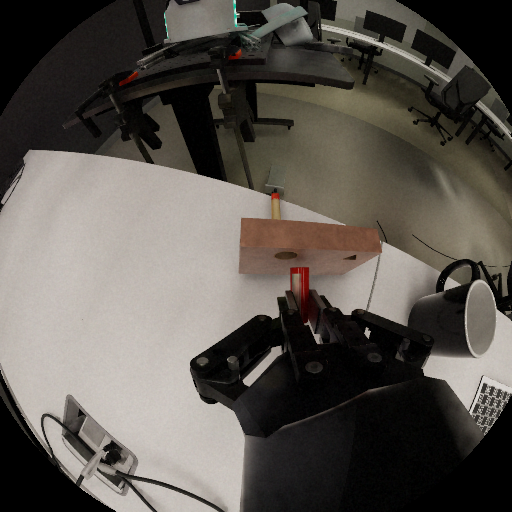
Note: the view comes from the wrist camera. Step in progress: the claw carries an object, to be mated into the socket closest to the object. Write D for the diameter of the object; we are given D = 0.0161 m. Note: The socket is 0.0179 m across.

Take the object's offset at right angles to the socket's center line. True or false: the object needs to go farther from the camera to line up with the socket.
False

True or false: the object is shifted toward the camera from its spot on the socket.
False

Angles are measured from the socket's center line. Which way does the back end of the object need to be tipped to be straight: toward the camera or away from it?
The back end needs to be tipped toward the camera.

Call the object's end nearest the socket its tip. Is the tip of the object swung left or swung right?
It's swung right.

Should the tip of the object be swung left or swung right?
It should be swung left.

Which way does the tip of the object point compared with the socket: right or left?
Right

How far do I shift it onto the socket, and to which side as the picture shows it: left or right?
10.2 mm to the left

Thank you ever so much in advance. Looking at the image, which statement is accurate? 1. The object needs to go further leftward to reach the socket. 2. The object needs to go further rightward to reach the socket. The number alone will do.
1
